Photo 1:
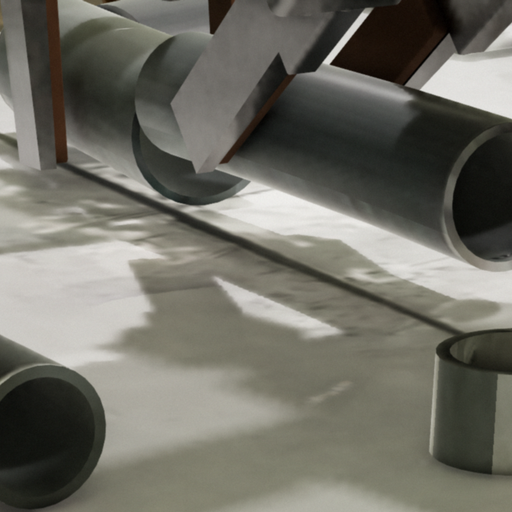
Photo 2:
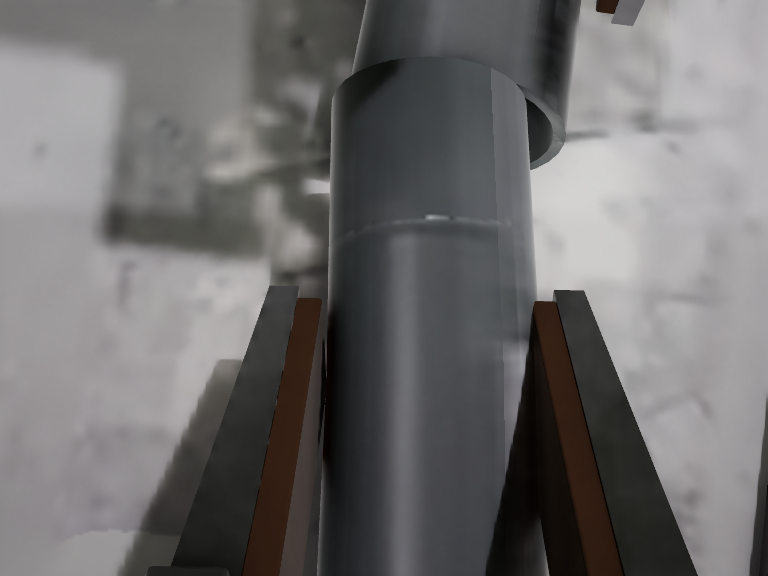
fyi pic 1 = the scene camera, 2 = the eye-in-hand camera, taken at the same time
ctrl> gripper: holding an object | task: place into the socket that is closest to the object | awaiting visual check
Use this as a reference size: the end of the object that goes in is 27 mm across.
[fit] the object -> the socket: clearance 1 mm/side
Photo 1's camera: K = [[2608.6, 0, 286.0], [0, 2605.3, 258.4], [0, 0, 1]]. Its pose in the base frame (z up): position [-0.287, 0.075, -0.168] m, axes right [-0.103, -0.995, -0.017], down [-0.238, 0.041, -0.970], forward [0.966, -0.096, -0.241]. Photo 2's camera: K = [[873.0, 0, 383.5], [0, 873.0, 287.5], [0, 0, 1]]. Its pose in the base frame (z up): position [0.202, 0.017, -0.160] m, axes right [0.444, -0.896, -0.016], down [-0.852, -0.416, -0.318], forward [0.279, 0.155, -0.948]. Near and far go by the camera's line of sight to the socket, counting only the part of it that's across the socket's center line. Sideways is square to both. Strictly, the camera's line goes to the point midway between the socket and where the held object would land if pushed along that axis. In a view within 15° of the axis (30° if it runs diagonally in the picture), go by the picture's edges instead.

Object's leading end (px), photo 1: (190, 94)
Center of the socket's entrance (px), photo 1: (202, 130)
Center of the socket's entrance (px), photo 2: (453, 125)
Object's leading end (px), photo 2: (428, 110)
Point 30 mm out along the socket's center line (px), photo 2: (423, 317)
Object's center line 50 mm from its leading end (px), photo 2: (423, 476)
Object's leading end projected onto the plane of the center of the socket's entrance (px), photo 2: (431, 92)
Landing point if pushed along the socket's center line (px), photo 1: (186, 91)
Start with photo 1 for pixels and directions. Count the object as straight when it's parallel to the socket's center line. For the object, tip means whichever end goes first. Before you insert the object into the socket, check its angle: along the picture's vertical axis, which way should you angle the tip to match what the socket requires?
Up
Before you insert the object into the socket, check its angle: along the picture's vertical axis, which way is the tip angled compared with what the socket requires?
Down
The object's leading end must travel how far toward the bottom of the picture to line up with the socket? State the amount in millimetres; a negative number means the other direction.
+6
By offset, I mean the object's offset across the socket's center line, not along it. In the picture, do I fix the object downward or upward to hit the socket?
Fix it downward in the picture.
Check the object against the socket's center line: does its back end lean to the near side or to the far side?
Far side
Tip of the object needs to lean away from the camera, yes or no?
Yes
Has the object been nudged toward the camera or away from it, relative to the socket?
Toward it
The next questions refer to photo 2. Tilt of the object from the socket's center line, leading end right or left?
Left
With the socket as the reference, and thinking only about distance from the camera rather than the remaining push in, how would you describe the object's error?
Closer to the camera than the target
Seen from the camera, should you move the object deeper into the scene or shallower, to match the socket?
Deeper
